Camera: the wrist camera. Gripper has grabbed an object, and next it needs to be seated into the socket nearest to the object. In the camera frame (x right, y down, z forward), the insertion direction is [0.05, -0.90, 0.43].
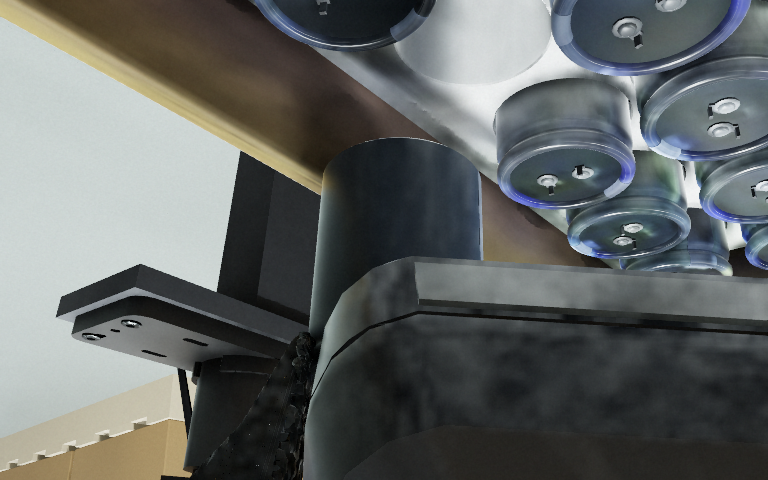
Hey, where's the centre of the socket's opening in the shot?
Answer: (471, 36)

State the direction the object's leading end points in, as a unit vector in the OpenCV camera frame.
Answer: [0.04, -0.89, 0.46]

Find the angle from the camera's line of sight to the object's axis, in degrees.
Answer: 58°

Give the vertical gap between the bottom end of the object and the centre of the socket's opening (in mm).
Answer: 37 mm

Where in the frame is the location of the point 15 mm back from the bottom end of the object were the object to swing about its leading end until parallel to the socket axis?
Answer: (399, 235)

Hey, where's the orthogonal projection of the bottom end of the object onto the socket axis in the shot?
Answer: (471, 160)

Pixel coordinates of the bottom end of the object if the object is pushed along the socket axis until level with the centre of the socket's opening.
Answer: (407, 61)

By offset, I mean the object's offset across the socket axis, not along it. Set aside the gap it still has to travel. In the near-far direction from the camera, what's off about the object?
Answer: It's too far from the camera.

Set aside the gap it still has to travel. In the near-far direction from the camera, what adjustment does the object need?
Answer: Move it nearer the camera.

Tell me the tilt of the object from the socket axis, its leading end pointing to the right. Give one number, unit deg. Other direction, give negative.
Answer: -1

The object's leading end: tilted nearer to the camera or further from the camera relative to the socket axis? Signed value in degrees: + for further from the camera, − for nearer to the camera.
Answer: +1

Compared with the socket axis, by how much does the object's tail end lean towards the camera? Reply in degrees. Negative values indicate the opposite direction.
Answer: +1
